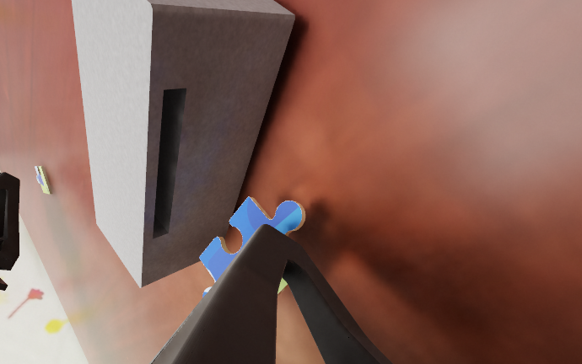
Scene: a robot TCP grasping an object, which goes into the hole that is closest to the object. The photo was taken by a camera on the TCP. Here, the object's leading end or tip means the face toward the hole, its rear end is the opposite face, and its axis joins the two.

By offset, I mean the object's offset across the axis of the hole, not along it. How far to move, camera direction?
21 mm toward the camera.

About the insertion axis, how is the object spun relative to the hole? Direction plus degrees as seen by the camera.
CW 27°

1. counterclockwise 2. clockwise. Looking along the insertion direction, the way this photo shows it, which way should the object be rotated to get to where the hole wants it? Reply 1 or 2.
1

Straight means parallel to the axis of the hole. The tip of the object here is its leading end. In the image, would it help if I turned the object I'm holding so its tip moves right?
No

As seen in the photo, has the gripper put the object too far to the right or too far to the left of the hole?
It has put it too far to the right.

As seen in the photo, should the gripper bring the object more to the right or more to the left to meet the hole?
It should bring it more to the left.

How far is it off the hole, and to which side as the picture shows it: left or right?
3 mm to the right

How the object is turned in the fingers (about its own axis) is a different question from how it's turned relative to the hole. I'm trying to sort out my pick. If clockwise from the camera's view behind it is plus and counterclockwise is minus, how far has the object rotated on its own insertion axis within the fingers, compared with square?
5°

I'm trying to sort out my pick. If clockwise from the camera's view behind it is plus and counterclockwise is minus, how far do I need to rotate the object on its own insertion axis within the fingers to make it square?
-5°

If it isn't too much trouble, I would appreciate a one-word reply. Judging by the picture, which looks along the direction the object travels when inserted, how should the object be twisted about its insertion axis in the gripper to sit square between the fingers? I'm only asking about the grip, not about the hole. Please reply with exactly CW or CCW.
CCW
